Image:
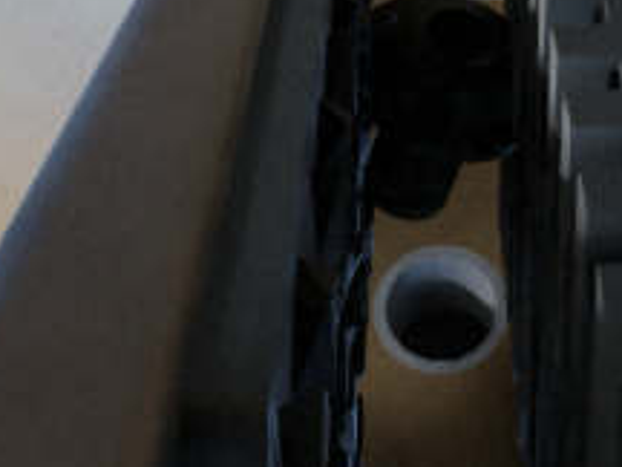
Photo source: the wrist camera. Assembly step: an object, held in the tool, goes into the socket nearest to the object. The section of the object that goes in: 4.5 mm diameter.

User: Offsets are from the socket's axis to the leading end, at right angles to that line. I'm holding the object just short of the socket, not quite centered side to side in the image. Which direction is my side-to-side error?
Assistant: Leftward.
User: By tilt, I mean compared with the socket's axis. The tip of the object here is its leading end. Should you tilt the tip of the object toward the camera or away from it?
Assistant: away
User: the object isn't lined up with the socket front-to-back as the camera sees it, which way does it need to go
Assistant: back, away from the camera
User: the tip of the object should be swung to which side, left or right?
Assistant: right
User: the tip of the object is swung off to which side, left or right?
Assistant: left
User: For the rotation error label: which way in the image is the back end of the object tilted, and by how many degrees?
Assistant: Right, 18°
